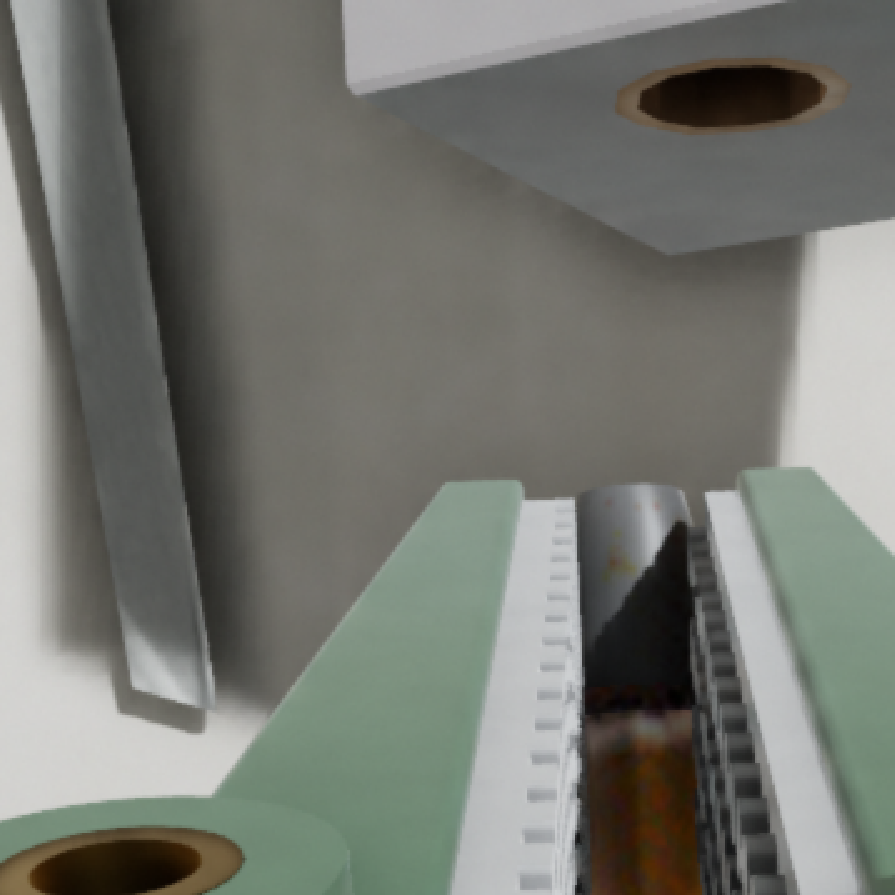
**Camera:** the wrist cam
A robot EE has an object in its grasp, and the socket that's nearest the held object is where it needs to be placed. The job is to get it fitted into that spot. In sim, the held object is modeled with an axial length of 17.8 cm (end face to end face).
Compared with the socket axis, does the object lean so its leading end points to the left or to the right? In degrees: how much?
1° left
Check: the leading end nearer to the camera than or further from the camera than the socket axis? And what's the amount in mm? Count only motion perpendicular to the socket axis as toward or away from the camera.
2.6 mm nearer
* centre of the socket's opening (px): (731, 98)
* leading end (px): (629, 492)
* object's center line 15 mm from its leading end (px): (639, 746)
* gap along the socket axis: 22.4 mm
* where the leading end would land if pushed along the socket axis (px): (619, 86)
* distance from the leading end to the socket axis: 7.1 mm
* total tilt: 1°
